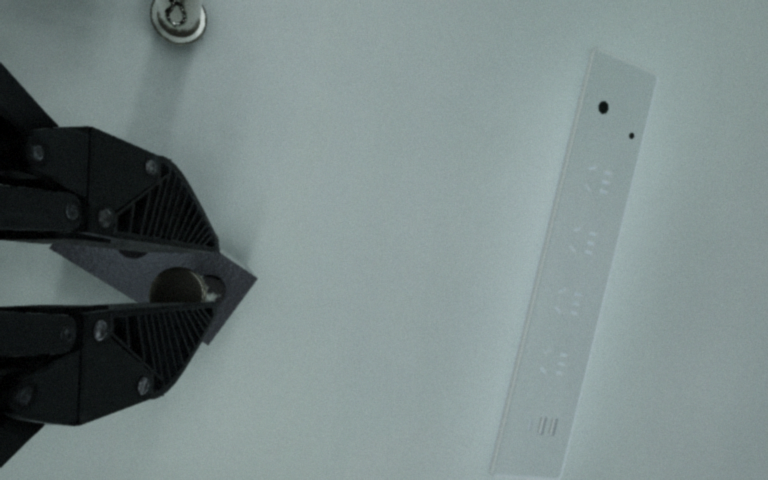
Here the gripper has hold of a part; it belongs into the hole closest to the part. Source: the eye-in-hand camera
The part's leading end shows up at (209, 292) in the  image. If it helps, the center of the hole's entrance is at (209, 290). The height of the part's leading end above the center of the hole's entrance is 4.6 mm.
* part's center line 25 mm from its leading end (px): (199, 293)
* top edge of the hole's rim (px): (208, 274)
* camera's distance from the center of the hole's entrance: 26.2 cm
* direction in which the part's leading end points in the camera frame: [-0.14, 0.09, 0.99]
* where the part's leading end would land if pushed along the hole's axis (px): (209, 290)
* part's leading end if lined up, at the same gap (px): (209, 292)
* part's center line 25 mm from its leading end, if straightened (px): (213, 304)

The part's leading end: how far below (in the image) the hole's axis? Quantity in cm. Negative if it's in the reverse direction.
0.00

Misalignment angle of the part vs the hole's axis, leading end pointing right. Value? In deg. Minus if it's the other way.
+12

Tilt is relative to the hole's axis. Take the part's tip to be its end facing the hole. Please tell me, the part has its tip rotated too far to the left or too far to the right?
Too far to the right.

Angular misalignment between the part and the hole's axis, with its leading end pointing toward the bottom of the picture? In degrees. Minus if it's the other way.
+11
